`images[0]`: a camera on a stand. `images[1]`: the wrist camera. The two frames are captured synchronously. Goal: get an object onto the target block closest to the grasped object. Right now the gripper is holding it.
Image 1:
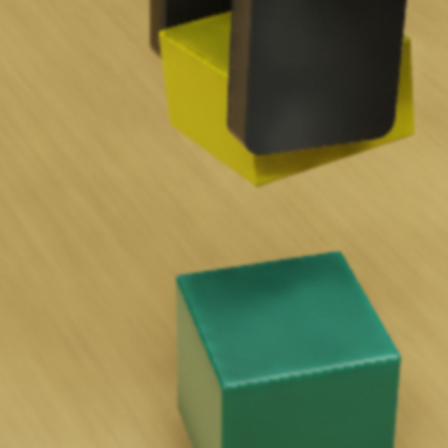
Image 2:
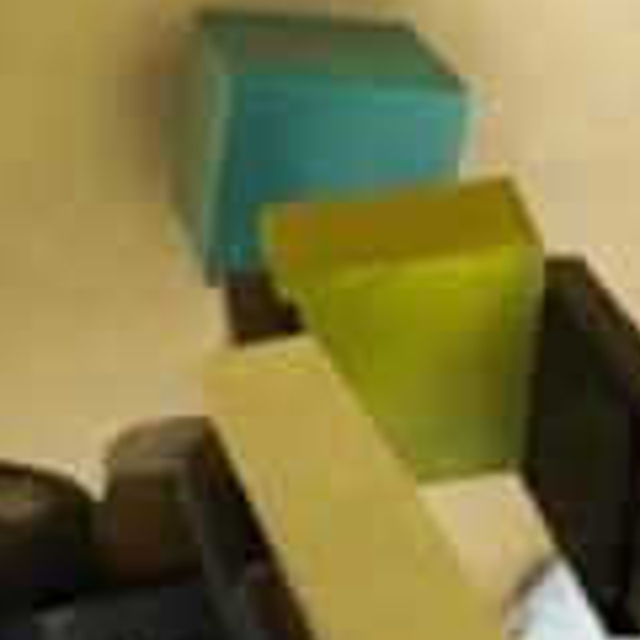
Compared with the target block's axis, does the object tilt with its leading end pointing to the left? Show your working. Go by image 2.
Leading end at (395, 301)
10 mm back along its center line: (410, 352)
If it were straight, that would be at (423, 346)
The difference has a component of 11.6 px to the left
At about 9.82 px/mm, that's 11.6 / 9.82 = 1.2 mm
Its rear end leans asin(1.2 / 10) = 7° that way, so its leading end points to the right
So: No
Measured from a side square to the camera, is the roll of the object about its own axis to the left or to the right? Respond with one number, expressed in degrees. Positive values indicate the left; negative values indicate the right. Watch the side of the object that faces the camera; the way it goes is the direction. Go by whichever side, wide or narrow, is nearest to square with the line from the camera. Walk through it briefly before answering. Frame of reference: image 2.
Across its leading end, its midline runs from (271, 317) to (516, 284)
Square to the camera, that would run from (276, 338) to (513, 263)
So it's rolled about 11° to the right
So: -11
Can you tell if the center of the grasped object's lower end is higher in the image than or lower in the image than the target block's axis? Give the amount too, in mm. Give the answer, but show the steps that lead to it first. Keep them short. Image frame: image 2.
Leading end at (395, 301), target block at (339, 191)
Gap along the axis ≈ 30.8 mm
Pushed straight on, it lands at (323, 185)
Its miss has a component of 7.0 px toward the top of the picture
Scale that way ≈ 7.77 px/mm
Offset = 7.0 / 7.77 = 0.9 mm
So: Higher, 0.9 mm
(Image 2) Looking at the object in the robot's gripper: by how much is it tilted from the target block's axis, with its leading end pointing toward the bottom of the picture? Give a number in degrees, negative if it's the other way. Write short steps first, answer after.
Leading end at (395, 301)
10 mm back along its center line: (410, 352)
If it were straight, that would be at (423, 346)
The difference has a component of 5.2 px toward the bottom of the picture
At about 9.03 px/mm, that's 5.2 / 9.03 = 0.6 mm
Its rear end leans asin(0.6 / 10) = 3° that way, so its leading end points toward the top of the picture
So: -3
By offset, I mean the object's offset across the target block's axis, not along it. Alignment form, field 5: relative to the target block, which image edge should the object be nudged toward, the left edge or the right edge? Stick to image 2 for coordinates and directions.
Right edge
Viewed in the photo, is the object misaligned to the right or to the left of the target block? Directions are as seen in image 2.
Left
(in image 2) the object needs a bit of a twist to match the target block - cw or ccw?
cw
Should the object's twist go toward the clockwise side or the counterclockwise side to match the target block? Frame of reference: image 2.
clockwise
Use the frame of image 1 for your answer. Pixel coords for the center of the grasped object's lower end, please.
(290, 130)
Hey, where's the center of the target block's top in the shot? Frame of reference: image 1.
(285, 313)
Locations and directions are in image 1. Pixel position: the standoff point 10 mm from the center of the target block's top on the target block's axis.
(287, 259)
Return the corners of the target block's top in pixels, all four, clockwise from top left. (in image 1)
(173, 273), (341, 248), (404, 356), (221, 388)
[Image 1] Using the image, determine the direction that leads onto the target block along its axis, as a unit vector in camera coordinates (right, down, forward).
[-0.06, 0.83, 0.55]
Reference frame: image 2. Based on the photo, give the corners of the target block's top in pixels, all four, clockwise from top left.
(234, 73), (475, 89), (435, 298), (204, 291)
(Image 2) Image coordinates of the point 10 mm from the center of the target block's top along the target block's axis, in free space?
(361, 225)
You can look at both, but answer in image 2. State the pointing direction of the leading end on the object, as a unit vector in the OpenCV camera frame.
[-0.04, -0.43, 0.90]
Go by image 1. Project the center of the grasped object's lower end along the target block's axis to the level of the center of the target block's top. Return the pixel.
(285, 305)
